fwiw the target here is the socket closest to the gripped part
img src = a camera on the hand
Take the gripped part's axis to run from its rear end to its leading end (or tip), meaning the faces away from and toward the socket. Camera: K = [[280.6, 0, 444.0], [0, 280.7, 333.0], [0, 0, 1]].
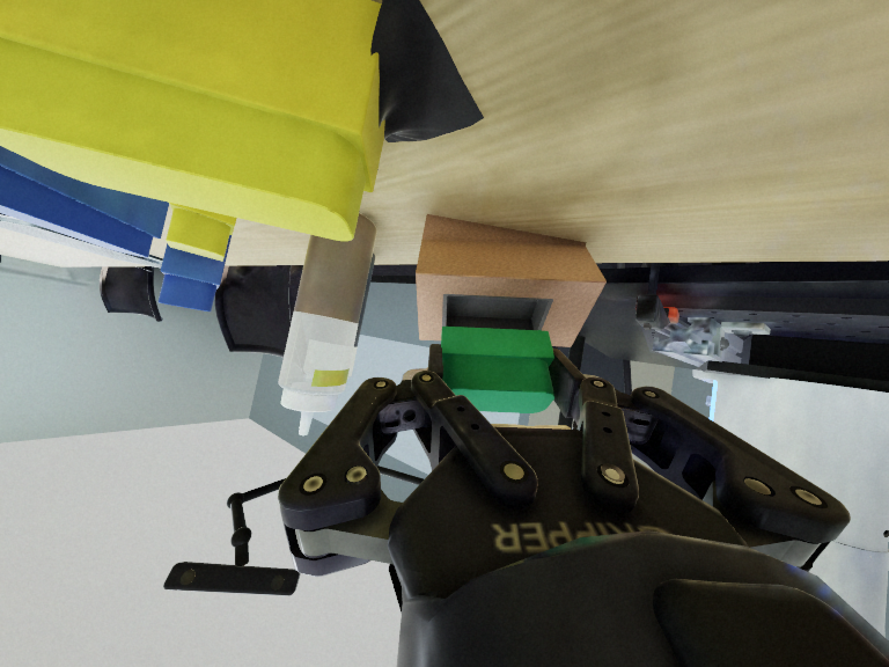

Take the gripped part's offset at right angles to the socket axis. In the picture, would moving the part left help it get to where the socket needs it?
No

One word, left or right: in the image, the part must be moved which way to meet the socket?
right

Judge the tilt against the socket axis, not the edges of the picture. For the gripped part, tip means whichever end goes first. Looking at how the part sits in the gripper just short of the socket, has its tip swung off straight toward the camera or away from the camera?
Its tip has swung 6° toward the camera.

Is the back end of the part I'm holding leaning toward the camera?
No.
